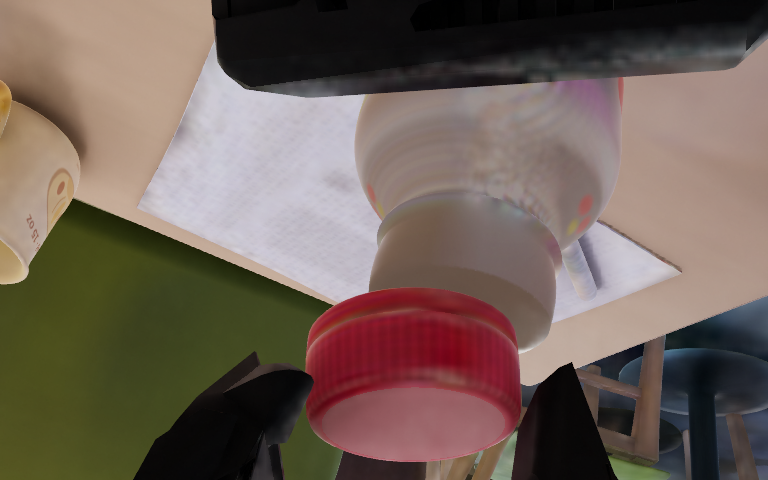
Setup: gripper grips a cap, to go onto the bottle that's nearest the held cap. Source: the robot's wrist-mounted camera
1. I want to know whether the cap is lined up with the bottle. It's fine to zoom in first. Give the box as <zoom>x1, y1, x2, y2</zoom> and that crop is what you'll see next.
<zoom>200, 30, 650, 480</zoom>
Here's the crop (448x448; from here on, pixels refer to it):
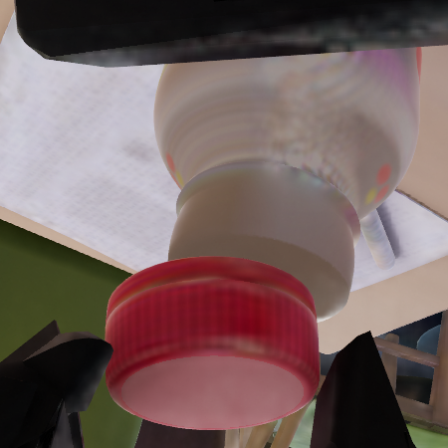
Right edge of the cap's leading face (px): (313, 314)
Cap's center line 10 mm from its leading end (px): (211, 358)
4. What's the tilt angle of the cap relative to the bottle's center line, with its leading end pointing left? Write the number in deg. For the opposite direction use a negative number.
11
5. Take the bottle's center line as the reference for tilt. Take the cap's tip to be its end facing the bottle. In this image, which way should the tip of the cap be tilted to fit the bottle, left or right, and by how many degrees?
Right, 11 degrees
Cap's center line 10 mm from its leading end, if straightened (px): (201, 358)
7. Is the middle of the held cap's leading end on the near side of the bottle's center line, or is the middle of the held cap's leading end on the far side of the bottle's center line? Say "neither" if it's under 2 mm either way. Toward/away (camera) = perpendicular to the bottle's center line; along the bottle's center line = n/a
neither
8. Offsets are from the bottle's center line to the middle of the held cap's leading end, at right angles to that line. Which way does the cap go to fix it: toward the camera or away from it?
Toward the camera, 1.1 mm.
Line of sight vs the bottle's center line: 62°
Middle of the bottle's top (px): (255, 285)
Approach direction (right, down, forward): [0.20, -0.81, 0.55]
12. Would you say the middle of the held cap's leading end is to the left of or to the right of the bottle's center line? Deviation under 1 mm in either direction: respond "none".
Left
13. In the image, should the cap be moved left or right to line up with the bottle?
Right
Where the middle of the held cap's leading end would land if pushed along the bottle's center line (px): (217, 280)
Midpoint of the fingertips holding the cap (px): (212, 346)
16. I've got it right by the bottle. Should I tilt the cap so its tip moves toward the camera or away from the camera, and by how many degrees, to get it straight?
Tip toward the camera, 4°
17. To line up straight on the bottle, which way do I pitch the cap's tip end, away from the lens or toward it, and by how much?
Toward the lens, 4°
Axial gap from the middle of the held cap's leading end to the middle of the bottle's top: 7.3 mm
